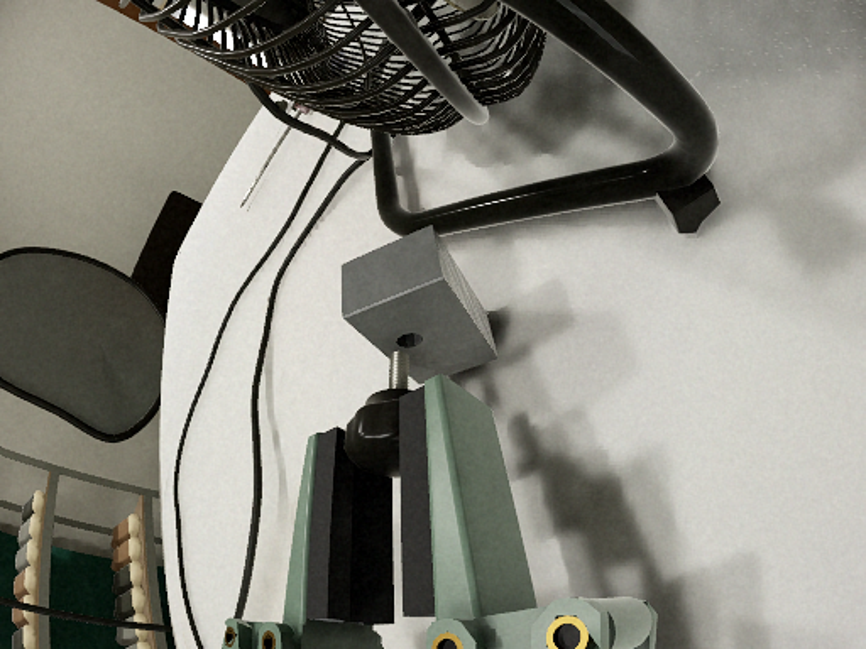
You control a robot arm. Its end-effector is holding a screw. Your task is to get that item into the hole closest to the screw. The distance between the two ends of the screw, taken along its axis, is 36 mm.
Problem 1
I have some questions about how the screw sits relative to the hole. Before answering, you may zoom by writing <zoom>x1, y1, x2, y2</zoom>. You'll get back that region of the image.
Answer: <zoom>330, 290, 500, 460</zoom>
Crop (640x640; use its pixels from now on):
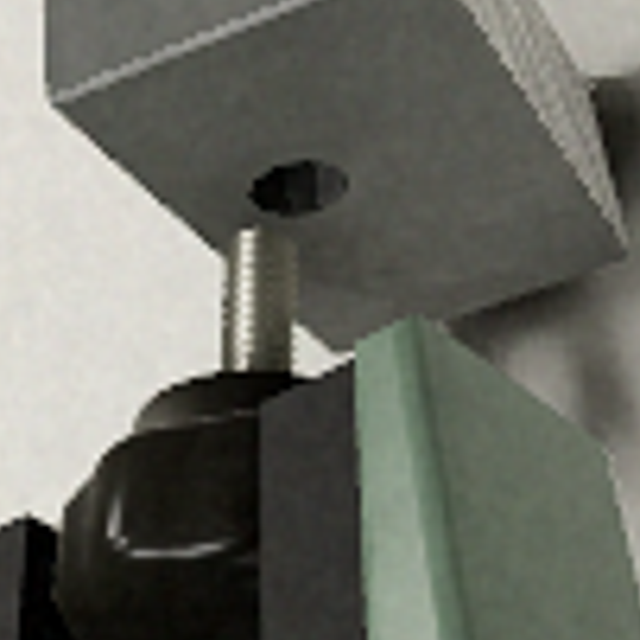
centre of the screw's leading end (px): (260, 251)
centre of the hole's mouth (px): (299, 188)
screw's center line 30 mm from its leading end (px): (253, 597)
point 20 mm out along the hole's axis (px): (332, 428)
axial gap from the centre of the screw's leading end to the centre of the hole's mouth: 1.6 mm
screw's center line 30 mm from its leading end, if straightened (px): (306, 617)
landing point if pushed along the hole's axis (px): (258, 233)
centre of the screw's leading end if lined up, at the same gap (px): (301, 207)

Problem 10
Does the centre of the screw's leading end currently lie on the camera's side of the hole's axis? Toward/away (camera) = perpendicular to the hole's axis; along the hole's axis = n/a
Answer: no

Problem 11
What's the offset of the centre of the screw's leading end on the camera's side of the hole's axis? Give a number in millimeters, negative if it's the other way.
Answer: -5.8

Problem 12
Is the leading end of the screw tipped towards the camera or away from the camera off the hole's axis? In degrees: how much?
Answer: away, 8.4 degrees

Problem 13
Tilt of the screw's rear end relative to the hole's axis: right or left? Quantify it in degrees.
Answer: left, 6.4 degrees

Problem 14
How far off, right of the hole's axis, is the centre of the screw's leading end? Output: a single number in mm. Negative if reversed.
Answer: -3.6

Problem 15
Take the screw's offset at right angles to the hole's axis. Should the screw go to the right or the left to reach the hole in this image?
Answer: The right
